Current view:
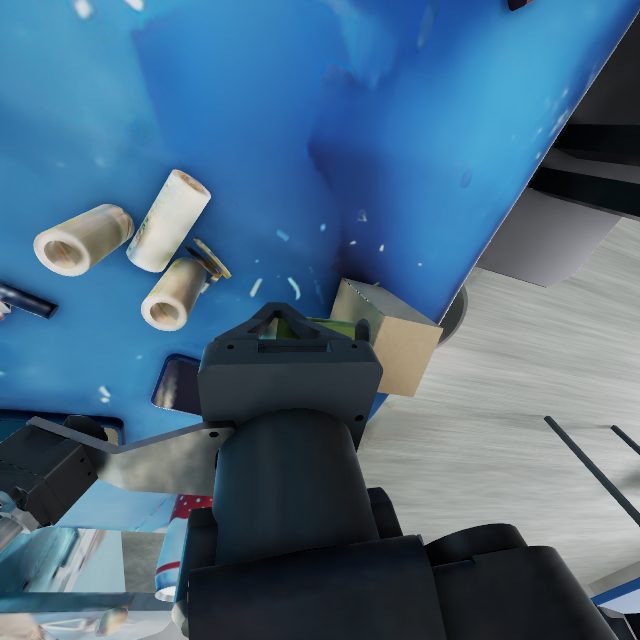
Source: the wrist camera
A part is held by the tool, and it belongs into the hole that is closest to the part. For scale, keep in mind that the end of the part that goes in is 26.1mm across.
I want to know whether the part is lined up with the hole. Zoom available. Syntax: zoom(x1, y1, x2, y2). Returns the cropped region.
zoom(210, 250, 380, 420)
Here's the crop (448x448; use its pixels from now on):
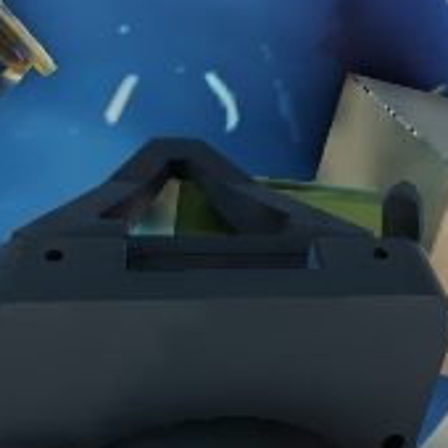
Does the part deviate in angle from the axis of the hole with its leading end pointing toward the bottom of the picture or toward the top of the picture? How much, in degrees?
5° up
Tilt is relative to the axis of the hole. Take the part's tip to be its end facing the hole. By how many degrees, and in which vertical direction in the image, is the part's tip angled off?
5° up
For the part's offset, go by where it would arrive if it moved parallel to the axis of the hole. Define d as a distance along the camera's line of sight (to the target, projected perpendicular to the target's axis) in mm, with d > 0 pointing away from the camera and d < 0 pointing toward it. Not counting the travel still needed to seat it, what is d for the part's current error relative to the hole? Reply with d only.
6.9
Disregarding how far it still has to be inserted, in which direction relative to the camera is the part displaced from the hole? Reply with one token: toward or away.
away
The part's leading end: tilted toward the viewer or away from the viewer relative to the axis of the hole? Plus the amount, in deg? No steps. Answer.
13° toward
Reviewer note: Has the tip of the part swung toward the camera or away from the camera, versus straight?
The tip has swung 13° toward the camera.
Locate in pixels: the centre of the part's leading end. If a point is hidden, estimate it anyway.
(371, 239)
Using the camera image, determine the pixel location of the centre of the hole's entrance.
(393, 243)
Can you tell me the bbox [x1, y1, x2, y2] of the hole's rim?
[371, 190, 418, 297]
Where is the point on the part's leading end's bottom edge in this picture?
(367, 289)
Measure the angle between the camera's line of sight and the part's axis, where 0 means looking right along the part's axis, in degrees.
80
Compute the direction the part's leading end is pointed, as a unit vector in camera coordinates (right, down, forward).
[0.99, 0.10, 0.05]
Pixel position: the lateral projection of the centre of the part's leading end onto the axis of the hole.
(382, 240)
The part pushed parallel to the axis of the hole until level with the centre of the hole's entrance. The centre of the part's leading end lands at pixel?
(382, 241)
